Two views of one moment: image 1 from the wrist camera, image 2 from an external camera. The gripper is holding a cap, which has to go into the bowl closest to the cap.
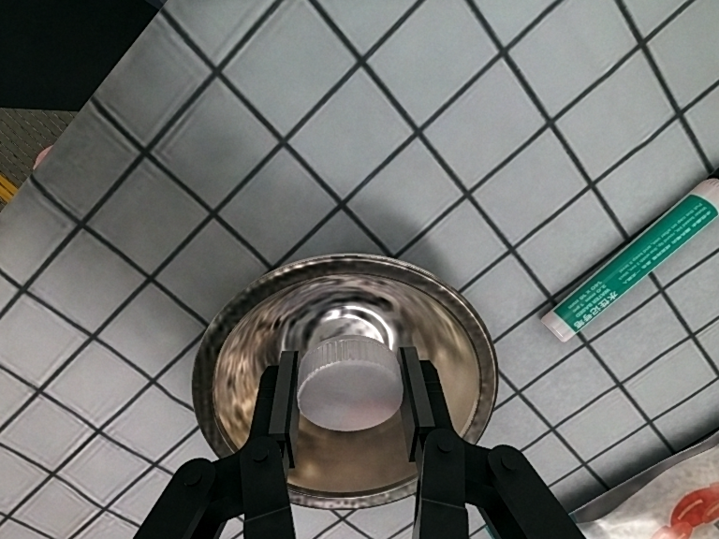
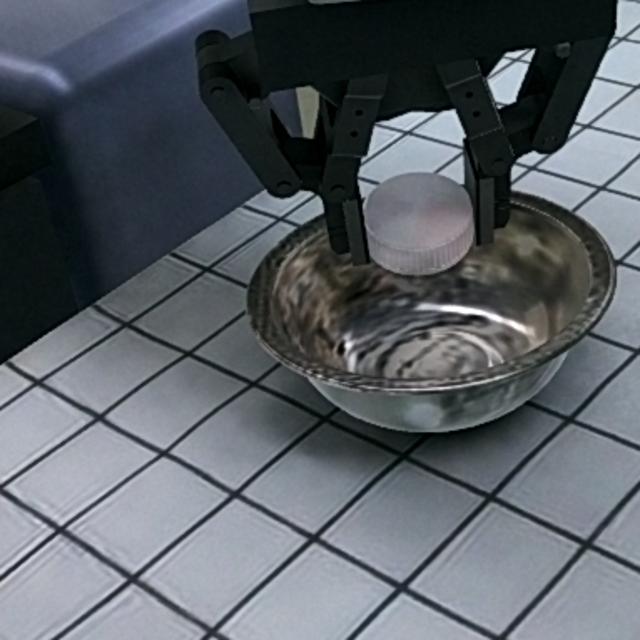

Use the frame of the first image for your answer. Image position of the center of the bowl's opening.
[350, 397]

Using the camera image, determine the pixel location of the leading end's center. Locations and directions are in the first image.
[349, 370]

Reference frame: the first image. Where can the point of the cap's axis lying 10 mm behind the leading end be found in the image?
[350, 390]

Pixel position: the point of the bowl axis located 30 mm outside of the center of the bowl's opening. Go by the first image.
[353, 451]

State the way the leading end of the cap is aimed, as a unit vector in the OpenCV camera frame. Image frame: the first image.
[-0.06, -0.56, 0.83]

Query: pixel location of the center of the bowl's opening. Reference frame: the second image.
[429, 273]

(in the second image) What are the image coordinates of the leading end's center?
[418, 236]

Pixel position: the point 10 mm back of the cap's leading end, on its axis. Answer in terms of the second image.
[417, 217]

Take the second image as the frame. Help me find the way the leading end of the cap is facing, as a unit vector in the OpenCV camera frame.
[0.09, 0.68, 0.73]

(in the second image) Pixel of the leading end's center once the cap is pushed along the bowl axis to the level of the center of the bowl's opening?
[420, 248]

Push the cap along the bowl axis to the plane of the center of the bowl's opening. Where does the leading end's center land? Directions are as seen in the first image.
[348, 363]

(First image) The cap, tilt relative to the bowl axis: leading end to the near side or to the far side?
Near side

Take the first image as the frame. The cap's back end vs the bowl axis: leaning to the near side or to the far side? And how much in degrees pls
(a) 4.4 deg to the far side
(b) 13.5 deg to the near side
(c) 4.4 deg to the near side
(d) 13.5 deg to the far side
d

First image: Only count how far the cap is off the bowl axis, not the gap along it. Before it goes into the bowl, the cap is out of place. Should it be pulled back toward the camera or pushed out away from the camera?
Pushed out

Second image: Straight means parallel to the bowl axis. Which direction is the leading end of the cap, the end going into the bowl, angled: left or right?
left

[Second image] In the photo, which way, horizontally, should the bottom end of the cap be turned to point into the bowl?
Right
